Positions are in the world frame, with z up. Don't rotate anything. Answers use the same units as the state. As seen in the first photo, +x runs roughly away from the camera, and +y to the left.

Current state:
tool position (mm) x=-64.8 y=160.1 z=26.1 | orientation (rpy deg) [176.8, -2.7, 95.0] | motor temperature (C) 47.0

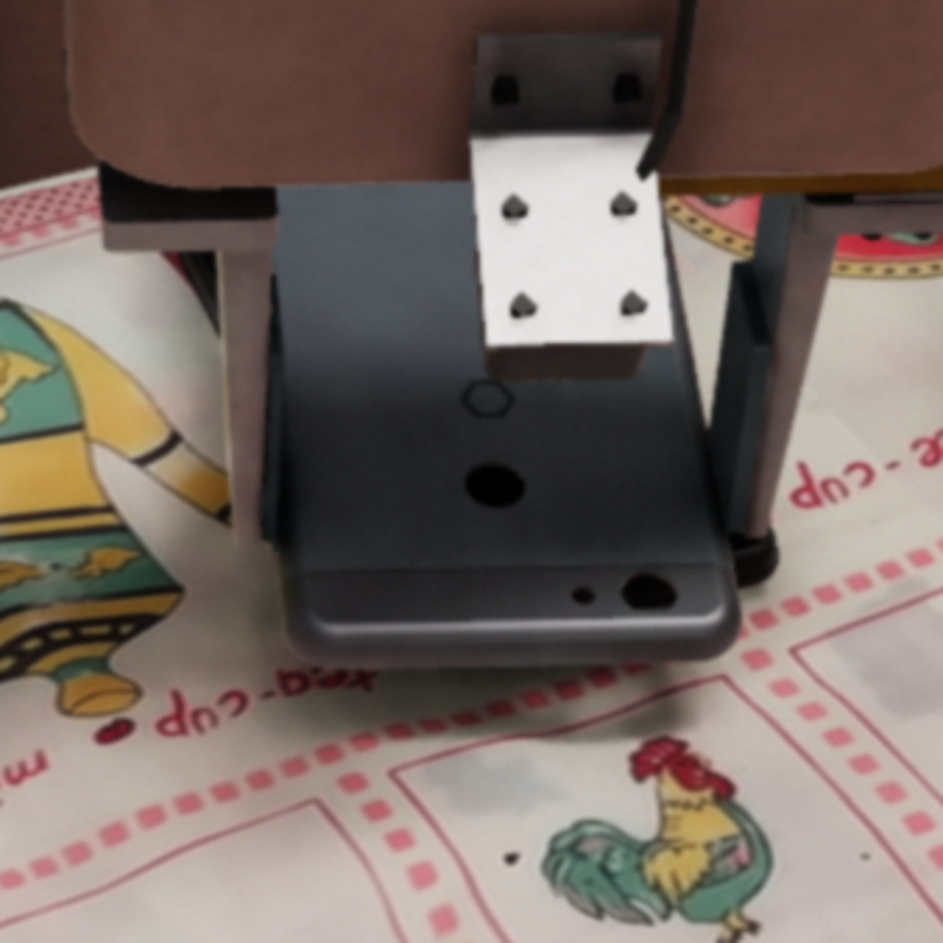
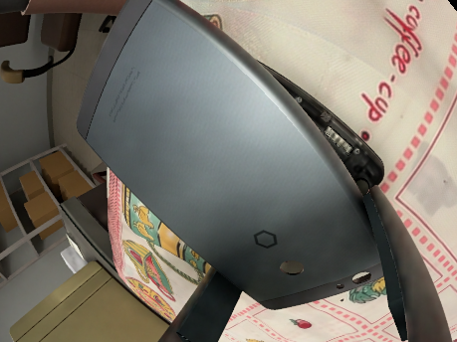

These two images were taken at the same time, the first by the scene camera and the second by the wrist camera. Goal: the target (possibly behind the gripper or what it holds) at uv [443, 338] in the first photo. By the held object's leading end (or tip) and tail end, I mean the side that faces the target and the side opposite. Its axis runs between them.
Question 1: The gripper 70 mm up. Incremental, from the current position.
x=0.0 y=0.0 z=70.0
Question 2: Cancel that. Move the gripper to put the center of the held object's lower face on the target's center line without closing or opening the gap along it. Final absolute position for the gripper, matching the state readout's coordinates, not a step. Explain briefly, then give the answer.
Now at x=-64.8 y=160.1 z=26.1
Move by x=25.8 y=3.9 z=0.0
x: -64.8 + 25.8 = -39.0
y: 160.1 + 3.9 = 164.0
z: 26.1 + 0.0 = 26.1
=> x=-39.0 y=164.0 z=26.1
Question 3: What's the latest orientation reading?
[176.8, -2.7, 95.0]
